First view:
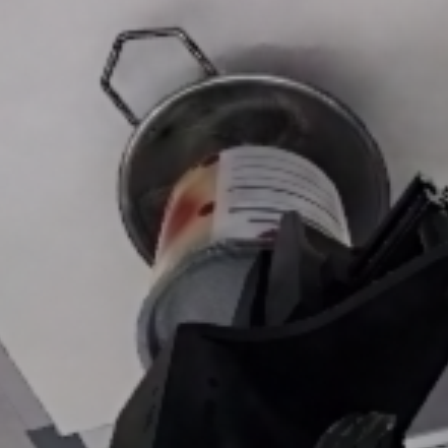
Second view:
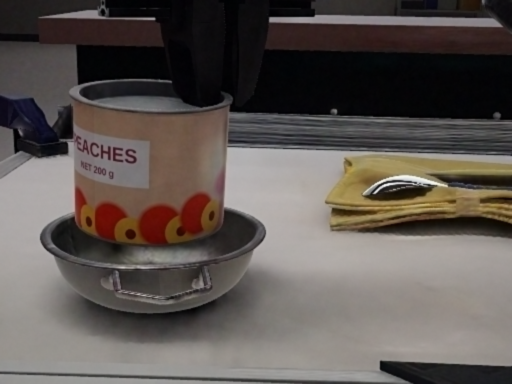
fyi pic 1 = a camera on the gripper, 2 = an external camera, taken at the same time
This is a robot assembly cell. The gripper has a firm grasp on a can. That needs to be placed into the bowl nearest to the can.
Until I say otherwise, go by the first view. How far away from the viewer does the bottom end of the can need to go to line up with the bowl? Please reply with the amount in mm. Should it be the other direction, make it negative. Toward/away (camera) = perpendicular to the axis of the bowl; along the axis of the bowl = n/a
-5
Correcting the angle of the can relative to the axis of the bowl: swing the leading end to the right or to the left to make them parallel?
right
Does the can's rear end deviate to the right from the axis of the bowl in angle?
yes
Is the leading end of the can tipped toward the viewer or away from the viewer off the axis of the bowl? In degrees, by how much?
toward, 1°
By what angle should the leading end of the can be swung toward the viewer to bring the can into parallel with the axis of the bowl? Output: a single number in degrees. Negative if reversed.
-1
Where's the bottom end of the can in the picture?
(254, 224)
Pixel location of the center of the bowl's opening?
(252, 202)
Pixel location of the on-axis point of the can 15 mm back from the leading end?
(254, 250)
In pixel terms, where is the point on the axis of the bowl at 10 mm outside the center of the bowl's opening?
(250, 217)
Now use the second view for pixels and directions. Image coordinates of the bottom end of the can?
(150, 218)
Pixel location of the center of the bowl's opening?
(154, 229)
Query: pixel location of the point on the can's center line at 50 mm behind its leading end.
(152, 106)
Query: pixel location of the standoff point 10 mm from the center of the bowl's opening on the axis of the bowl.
(154, 207)
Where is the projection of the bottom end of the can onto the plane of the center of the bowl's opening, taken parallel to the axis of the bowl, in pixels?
(150, 232)
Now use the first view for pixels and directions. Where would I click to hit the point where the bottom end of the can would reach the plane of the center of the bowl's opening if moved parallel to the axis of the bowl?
(255, 214)
